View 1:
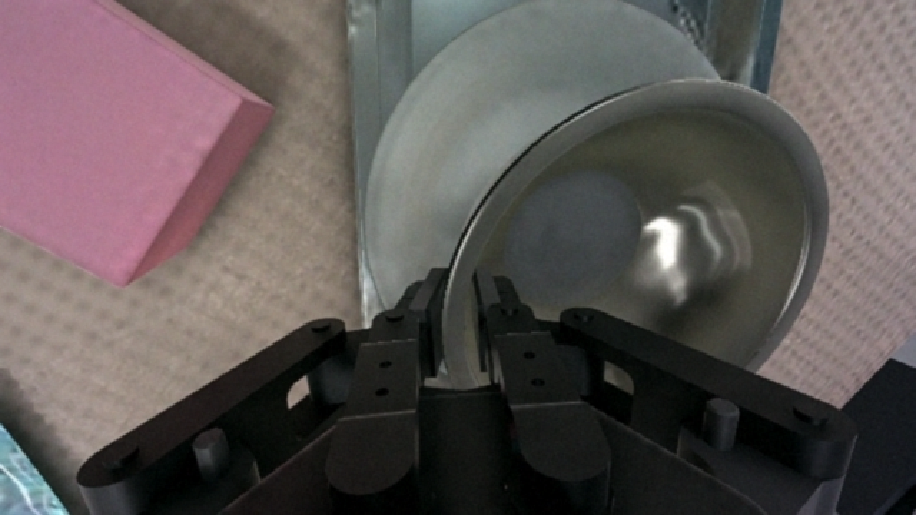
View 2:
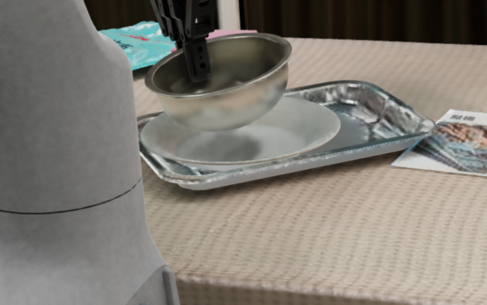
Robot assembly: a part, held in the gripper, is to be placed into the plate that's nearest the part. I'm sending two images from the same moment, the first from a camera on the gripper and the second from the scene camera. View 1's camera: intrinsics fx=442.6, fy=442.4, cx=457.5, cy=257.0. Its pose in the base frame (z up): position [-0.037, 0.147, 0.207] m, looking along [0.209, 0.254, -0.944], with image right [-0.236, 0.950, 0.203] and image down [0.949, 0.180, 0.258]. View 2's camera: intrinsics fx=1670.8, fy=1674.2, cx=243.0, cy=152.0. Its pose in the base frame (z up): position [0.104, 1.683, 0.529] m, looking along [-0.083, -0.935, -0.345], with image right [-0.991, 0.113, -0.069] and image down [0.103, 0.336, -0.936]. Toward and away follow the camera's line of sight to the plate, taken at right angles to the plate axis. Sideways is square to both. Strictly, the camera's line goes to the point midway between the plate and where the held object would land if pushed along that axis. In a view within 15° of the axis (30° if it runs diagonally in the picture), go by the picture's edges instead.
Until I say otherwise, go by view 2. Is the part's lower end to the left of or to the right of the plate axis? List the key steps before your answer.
Leading end at [230, 116], plate at [239, 127]
Gap along the axis ≈ 10.5 mm
Pushed straight in, it lands at [231, 126]
Its miss has a component of 7.8 px left
Scale that way ≈ 1.09 px/mm
Offset = 7.8 / 1.09 = 7.2 mm
Answer: left
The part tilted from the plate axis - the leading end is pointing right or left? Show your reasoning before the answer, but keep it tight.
Leading end at [230, 116]
50 mm back along its center line: [218, 66]
If it were straight, that would be at [226, 63]
The difference has a component of 8.3 px left
At about 1.11 px/mm, that's 8.3 / 1.11 = 7.5 mm
Its back end leans asin(7.5 / 50) = 9° that way, so its leading end points right
Answer: right
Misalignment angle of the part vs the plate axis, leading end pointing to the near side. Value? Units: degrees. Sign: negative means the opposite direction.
-4
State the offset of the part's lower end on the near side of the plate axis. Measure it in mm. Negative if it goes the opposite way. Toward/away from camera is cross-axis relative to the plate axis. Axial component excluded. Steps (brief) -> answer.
View 2: leading end at [230, 116], plate at [239, 127]
View 1: leading end at [572, 241], plate at [572, 222]
Let g be the gap along the axis, d the offset away from view 2's camera, and s the offset to the right in view 2
s ≈ -7.2 mm
In view 2 it looks 10.6 mm out along the axis: 0.94 g + 0.33 d = 10.6
In view 1 it looks 3.4 mm out along the axis: 0.47 g - 0.88 d - 0.06 s = 3.4
Solving: g = 10.5 mm, d = 2.2 mm
Answer: -2.2
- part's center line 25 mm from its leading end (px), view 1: [602, 266]
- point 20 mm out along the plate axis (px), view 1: [594, 231]
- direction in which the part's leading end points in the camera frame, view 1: [-0.22, -0.41, 0.88]
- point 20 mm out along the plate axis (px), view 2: [238, 106]
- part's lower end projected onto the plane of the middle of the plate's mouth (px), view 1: [562, 236]
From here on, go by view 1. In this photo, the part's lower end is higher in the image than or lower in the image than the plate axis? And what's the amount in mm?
7.4 mm lower
